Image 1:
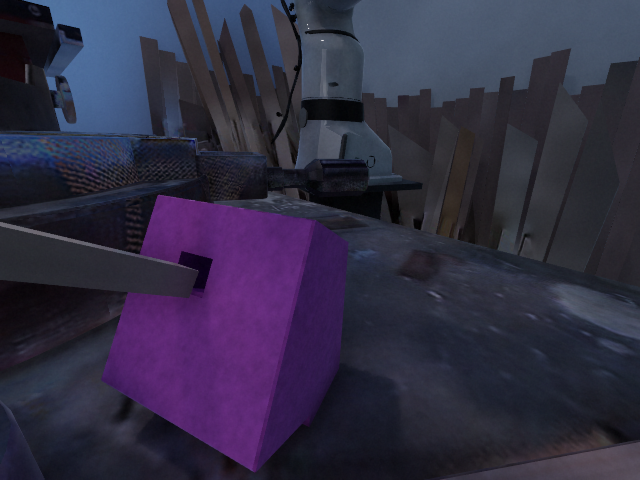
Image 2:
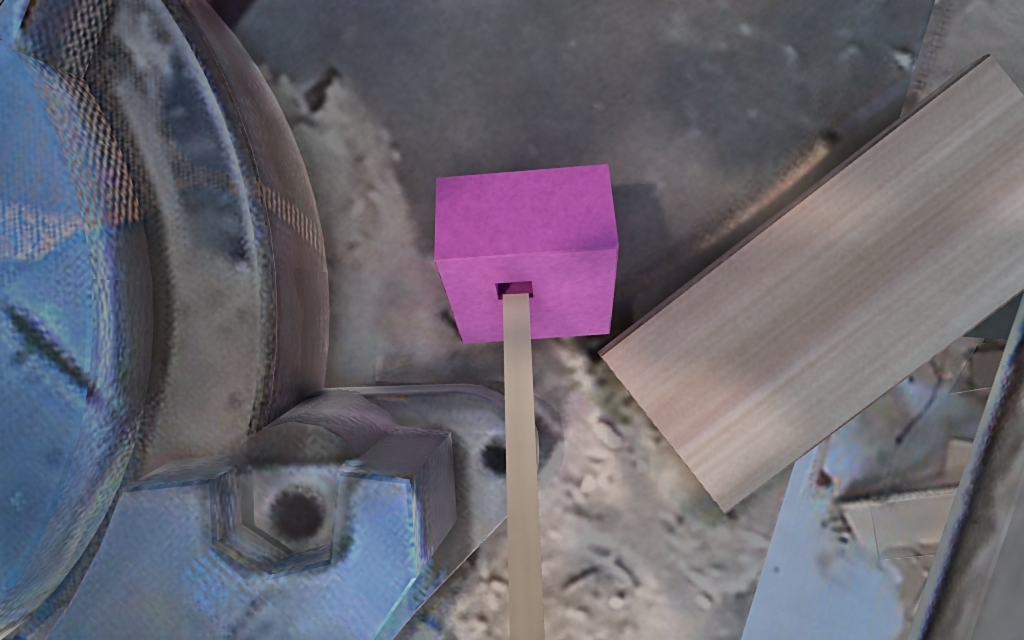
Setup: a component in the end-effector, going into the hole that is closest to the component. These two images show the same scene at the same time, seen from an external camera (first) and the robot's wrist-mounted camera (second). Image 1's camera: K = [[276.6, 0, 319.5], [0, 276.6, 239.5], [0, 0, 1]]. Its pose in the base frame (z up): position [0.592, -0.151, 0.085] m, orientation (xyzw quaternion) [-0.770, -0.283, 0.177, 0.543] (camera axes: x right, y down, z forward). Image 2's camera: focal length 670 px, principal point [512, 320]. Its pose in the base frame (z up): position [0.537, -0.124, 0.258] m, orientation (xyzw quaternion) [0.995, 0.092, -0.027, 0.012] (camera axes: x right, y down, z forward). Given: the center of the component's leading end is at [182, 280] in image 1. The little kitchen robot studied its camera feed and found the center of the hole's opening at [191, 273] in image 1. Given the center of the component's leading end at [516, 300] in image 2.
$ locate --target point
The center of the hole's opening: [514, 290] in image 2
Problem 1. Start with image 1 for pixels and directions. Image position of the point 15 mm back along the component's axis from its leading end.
[126, 270]
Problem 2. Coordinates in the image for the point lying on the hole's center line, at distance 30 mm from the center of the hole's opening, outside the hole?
[50, 260]
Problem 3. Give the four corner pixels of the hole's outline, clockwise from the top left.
[181, 250], [212, 259], [202, 298], [170, 287]
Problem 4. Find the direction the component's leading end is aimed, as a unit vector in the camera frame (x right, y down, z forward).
[0.33, 0.26, 0.91]
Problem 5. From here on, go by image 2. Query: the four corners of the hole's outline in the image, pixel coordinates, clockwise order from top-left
[495, 283], [531, 280], [533, 297], [498, 299]
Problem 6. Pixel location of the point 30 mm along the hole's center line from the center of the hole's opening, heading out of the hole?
[518, 380]
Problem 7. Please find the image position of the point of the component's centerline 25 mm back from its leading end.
[518, 371]
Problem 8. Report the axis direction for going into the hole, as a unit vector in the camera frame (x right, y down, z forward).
[-0.03, -0.88, 0.47]
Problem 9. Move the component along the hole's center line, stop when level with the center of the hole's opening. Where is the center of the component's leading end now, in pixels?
[515, 293]
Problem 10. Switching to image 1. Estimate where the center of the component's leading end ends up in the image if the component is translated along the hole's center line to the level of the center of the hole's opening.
[190, 280]
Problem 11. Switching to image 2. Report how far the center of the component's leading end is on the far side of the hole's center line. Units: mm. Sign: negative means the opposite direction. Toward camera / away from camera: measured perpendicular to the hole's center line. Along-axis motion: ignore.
1.8
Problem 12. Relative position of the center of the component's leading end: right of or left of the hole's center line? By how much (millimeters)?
0.4 mm right
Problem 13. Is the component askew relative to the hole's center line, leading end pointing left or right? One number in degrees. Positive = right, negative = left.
0
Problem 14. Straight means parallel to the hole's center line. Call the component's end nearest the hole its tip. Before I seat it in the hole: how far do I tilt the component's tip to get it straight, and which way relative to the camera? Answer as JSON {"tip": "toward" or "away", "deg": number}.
{"tip": "toward", "deg": 5}
